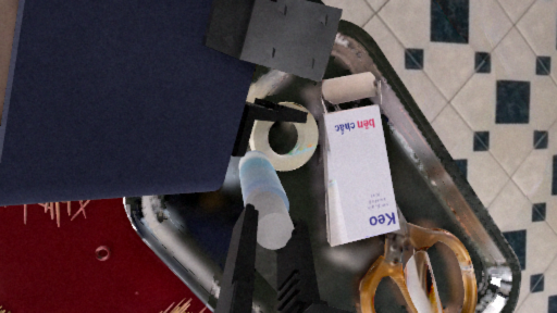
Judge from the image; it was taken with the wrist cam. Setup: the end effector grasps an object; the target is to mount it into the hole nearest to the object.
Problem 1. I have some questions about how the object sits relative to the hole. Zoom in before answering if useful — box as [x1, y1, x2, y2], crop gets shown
[190, 70, 350, 230]
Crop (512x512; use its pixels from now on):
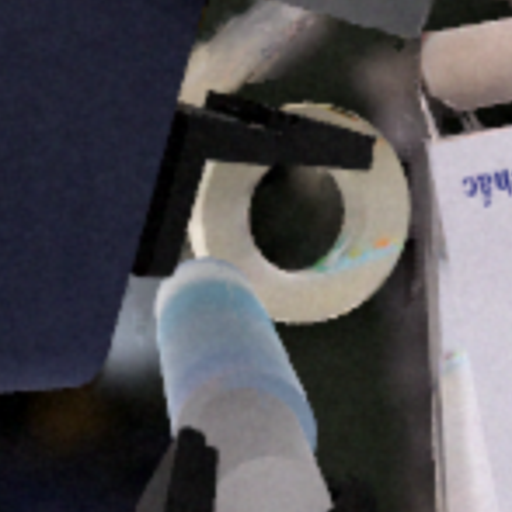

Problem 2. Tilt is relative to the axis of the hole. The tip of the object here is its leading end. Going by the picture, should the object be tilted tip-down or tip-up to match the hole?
tip-down

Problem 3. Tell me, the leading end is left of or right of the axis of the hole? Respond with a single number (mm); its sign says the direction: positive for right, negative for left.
-24.4

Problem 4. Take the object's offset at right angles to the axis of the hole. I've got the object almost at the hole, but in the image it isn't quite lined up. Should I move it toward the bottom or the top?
top

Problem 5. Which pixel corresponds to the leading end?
[206, 306]

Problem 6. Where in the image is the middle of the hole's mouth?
[308, 213]

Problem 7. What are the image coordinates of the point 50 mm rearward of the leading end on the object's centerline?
[235, 403]

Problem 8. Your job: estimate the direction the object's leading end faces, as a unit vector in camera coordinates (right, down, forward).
[-0.16, -0.28, 0.94]

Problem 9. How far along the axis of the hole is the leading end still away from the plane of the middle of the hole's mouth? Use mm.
Hard to tell from this far: about 0 to 16 mm. A closer look would help.

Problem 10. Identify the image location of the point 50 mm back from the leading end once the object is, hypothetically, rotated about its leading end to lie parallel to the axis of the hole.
[264, 332]

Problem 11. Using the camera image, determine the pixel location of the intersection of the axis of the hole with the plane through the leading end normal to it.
[320, 213]

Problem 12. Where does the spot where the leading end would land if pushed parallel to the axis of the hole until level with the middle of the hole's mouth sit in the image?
[198, 303]
